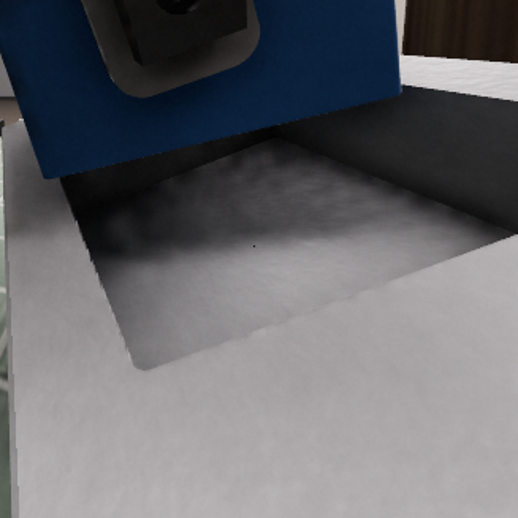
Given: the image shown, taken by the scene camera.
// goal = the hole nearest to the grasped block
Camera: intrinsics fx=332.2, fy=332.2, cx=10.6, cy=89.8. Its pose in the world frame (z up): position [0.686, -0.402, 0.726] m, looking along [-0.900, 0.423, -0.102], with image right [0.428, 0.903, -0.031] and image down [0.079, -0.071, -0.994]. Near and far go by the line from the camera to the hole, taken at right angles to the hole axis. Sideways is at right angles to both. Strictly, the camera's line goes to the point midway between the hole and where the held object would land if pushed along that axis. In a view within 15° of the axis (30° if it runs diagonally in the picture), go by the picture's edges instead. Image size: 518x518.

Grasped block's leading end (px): (155, 95)
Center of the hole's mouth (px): (224, 145)
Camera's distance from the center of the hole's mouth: 7.6 cm
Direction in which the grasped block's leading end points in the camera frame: [0.32, 0.92, 0.22]
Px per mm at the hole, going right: 6.0
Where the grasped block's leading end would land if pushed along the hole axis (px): (159, 107)
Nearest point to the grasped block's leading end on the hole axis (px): (219, 128)
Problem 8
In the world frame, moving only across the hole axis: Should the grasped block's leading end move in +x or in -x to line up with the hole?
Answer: +x
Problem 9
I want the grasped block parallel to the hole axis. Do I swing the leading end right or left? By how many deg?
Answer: Right, 3.9°
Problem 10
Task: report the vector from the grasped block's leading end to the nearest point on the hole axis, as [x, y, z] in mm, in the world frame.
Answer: [25.6, -12.2, -3.0]
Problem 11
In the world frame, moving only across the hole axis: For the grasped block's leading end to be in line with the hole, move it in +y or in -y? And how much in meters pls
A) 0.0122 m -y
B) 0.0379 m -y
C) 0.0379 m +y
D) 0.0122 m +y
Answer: A
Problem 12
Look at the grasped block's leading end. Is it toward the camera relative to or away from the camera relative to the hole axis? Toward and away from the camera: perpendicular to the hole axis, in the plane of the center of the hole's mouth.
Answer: Away
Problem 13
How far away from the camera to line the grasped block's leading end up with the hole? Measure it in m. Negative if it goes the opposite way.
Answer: -0.0266
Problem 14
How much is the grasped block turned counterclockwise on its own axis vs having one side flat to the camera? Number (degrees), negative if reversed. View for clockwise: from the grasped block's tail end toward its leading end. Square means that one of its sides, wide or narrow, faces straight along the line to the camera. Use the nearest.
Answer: +12.2
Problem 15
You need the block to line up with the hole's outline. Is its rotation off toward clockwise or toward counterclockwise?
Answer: It's off toward clockwise.
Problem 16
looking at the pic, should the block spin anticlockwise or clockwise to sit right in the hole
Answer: anticlockwise
